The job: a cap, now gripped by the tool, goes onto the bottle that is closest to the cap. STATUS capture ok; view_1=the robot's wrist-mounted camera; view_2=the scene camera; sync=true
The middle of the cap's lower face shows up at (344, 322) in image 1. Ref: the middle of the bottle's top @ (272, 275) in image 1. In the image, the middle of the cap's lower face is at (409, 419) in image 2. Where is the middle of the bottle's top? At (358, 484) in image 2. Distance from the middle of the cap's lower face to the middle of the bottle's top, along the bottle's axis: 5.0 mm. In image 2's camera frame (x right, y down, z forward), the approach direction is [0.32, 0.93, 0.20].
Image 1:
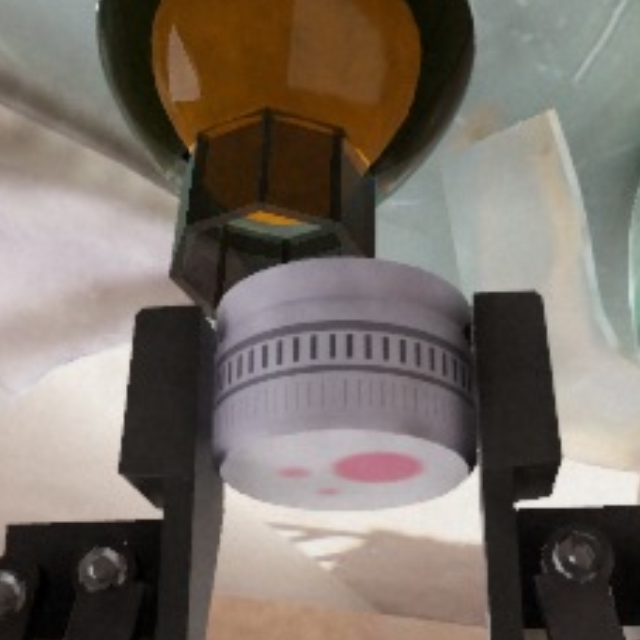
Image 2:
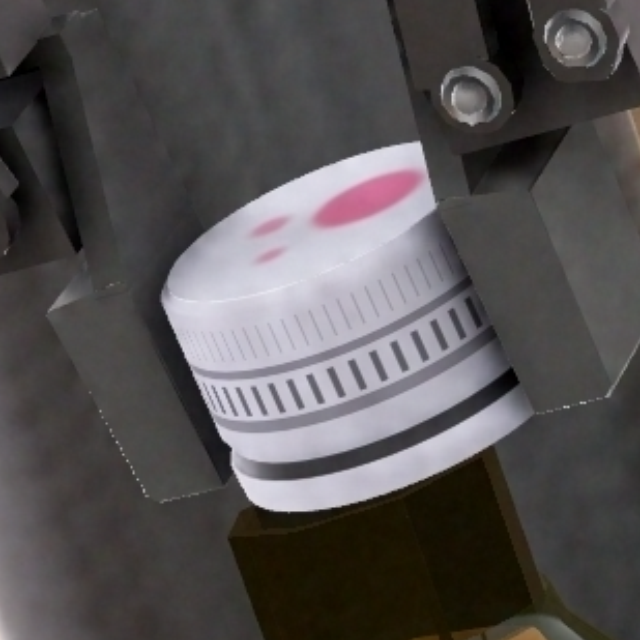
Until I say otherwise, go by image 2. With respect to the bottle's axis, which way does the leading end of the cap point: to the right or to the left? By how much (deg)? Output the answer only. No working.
right, 5°
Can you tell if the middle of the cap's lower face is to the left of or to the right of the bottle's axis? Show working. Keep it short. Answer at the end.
Leading end at (409, 419), bottle at (358, 484)
Gap along the axis ≈ 5.0 mm
Pushed straight on, it lands at (429, 476)
Its miss has a component of 68.9 px to the right
Scale that way ≈ 12.23 px/mm
Offset = 68.9 / 12.23 = 5.6 mm
Answer: right
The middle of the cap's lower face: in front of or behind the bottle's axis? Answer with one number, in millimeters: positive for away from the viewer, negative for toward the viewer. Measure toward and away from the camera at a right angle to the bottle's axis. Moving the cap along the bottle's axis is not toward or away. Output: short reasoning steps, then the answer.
Image 2: leading end at (409, 419), bottle at (358, 484)
Image 1: leading end at (344, 322), bottle at (272, 275)
Let g be the gap along the axis, d the offset away from image 2's camera, and s the offset to the right in image 2
s ≈ 5.6 mm
In image 2 it looks 3.7 mm out along the axis: 0.98 g + 0.19 d = 3.7
In image 1 it looks 8.5 mm across the axis (right is positive): -0.65 d + 0.76 s = 8.5
Solving: g = 5.0 mm, d = -6.5 mm
Answer: -6.5
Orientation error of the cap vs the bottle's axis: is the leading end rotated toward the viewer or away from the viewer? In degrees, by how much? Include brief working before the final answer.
If it were straight, the cap would be seen about 80° from end-on
It's seen about 71° from end-on
Its rear end leans 80 - 71 = 9° toward the viewer, so its leading end points away from the viewer
Answer: away, 9°
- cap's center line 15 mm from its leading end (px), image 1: (344, 444)
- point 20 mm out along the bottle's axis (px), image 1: (261, 422)
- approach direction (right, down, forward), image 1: [0.01, -0.83, 0.55]
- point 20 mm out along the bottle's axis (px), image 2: (278, 258)
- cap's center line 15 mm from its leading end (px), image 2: (336, 257)
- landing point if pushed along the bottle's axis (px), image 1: (344, 288)
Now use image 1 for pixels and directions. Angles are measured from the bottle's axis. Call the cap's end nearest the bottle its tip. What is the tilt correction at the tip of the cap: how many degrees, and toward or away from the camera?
10° away from the camera
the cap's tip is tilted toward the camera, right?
yes
